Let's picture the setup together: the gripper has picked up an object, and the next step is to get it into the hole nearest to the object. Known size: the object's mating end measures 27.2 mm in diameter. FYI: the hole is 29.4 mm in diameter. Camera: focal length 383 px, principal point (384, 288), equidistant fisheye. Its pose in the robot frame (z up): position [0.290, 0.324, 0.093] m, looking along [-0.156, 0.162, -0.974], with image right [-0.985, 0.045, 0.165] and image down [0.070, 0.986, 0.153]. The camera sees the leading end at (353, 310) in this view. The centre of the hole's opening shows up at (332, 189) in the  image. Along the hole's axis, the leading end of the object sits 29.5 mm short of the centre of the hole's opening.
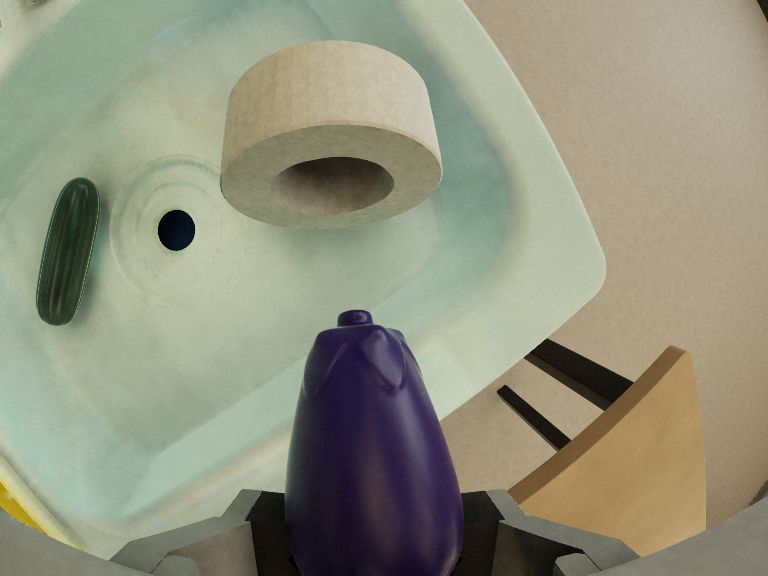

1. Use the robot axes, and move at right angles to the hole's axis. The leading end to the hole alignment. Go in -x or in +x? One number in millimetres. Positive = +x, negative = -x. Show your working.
Move right ≈ -2.8 mm, along [-1.00, -0.02, 0.05]
Move away from the camera ≈ 3.0 mm, along [-0.06, 0.36, -0.93]
x: -2.8 × -1.0 + 3.0 × -0.06 = 2.6 mm
So: 2.6
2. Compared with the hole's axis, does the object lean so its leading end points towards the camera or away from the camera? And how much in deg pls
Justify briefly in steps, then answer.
Leading end at (353, 310)
50 mm back along its center line: (378, 545)
If it were straight, that would be at (378, 540)
The difference has a component of 5.6 px towards the camera
At about 1.98 px/mm, that's 5.6 / 1.98 = 2.8 mm
Its rear end leans asin(2.8 / 50) = 3° that way, so its leading end points away from the camera
So: Away, 3 degrees
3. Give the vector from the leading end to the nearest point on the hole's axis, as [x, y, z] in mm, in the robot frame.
[2.6, 1.1, -2.9]
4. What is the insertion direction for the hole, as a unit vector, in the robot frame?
[0.00, -0.93, -0.36]
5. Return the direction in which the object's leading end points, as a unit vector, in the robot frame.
[-0.01, -0.91, -0.41]
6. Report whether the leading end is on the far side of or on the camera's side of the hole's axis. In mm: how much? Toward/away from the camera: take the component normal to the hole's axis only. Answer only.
Camera's side, 3.0 mm
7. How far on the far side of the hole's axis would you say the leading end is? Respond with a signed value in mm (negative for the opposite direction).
-3.0
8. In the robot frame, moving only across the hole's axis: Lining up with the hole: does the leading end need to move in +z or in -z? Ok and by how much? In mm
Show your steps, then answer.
Move right ≈ -2.8 mm, along [-1.00, -0.02, 0.05]
Move away from the camera ≈ 3.0 mm, along [-0.06, 0.36, -0.93]
z: -2.8 × 0.05 + 3.0 × -0.93 = -2.9 mm
So: -z, 2.9 mm
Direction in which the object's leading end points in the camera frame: [-0.10, -0.96, 0.26]
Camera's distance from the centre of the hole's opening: 9.1 cm
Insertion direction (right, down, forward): [-0.10, -0.97, 0.20]
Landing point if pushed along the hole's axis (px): (343, 182)
